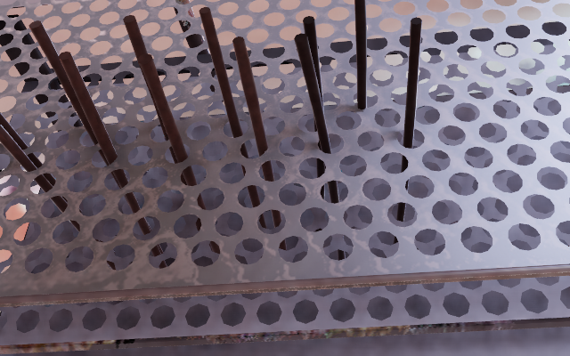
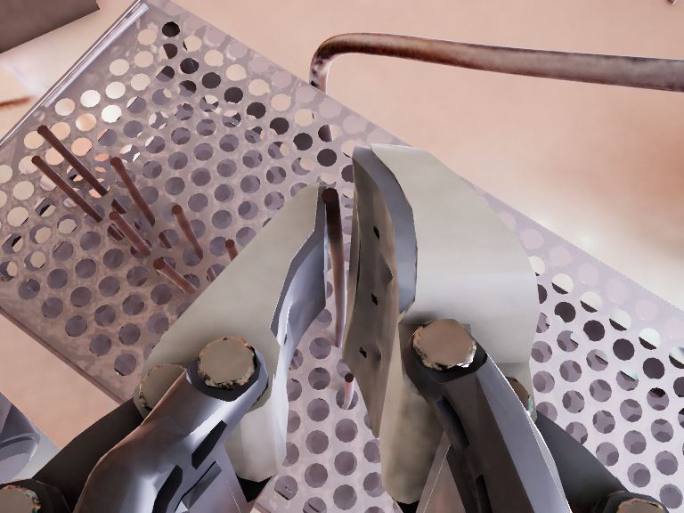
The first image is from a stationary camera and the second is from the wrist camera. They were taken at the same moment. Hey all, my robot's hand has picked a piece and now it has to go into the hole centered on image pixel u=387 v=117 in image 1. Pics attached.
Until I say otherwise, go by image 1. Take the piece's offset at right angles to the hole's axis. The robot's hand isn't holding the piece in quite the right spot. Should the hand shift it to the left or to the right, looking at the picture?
It should shift it to the right.
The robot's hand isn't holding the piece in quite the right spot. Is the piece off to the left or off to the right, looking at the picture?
It's off to the left.
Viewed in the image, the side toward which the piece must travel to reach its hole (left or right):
Right
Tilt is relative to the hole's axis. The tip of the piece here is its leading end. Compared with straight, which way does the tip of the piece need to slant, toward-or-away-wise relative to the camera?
Away from the camera
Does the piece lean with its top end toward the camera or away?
away
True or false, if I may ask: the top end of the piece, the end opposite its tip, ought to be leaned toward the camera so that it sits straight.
True
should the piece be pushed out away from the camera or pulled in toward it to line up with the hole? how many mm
pulled in toward the camera, 4 mm
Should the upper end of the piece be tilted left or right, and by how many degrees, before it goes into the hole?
Right, 3 degrees
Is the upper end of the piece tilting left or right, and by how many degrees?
Left, 3 degrees
